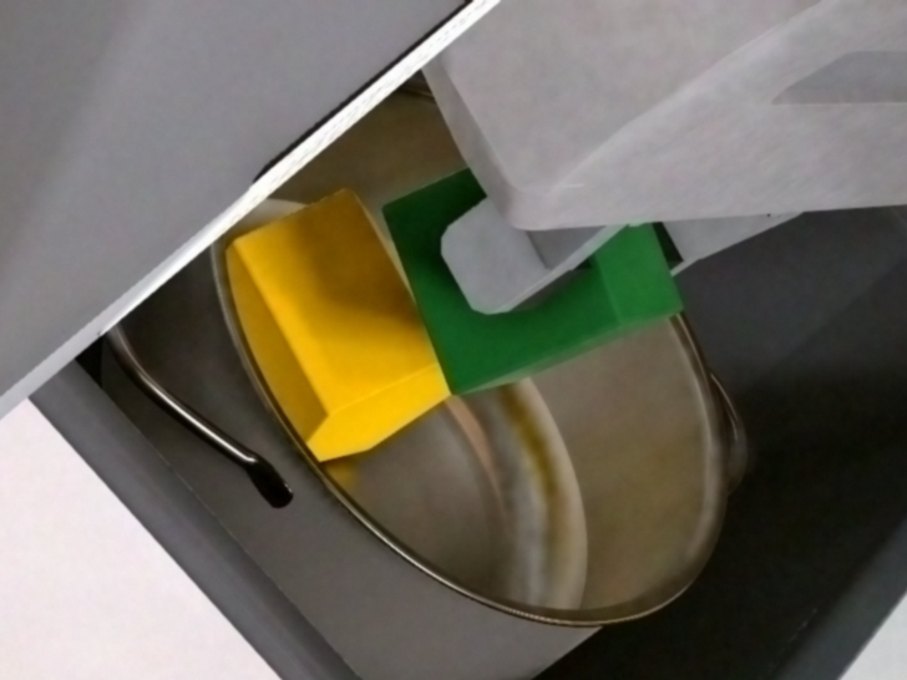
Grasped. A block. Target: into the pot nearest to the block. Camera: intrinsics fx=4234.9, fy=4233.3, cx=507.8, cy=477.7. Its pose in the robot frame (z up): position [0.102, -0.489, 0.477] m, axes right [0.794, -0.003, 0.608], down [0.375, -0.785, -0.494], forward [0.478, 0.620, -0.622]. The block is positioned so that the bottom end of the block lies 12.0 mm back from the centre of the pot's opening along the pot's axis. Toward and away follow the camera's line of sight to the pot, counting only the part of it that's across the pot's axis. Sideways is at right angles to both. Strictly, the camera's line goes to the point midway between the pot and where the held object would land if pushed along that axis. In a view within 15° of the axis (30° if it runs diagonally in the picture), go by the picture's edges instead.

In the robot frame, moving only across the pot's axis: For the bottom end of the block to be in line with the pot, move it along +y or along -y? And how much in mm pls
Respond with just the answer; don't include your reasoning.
+y, 5.7 mm

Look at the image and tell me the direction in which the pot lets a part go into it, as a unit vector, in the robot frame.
[0.00, 0.00, -1.00]

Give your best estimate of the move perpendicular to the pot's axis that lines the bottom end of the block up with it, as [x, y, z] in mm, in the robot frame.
[16.0, 5.7, 0.0]

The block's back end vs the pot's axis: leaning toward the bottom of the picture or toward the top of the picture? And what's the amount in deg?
down, 15 degrees

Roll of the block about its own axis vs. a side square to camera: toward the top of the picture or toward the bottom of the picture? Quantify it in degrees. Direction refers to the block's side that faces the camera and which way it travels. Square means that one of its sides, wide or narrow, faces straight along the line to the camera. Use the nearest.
up, 6 degrees

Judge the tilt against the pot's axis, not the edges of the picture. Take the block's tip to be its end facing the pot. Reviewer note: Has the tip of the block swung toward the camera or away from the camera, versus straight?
The tip has swung 7° toward the camera.

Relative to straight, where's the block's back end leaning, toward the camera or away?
It's leaning away from the camera.

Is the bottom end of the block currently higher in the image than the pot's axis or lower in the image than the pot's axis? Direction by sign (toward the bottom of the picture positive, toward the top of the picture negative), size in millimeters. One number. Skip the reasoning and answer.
-9.8

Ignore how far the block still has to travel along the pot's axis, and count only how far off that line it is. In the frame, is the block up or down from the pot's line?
It's up from the line in the frame.

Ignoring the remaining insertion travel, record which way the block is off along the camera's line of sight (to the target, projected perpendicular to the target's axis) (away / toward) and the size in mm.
Toward, 13.9 mm

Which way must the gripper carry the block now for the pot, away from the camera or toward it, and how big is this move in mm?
Away from the camera, 13.9 mm.

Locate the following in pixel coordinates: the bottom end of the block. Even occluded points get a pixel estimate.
(448, 295)

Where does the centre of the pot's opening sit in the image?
(479, 339)

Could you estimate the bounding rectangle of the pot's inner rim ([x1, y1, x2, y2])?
[226, 83, 715, 609]

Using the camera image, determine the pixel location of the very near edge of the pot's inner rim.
(329, 470)

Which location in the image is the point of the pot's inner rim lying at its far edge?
(612, 222)

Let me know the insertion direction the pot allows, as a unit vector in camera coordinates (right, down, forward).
[-0.61, 0.49, 0.62]

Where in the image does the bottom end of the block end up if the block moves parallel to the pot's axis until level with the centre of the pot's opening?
(409, 329)

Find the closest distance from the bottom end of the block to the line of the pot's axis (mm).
17.0 mm
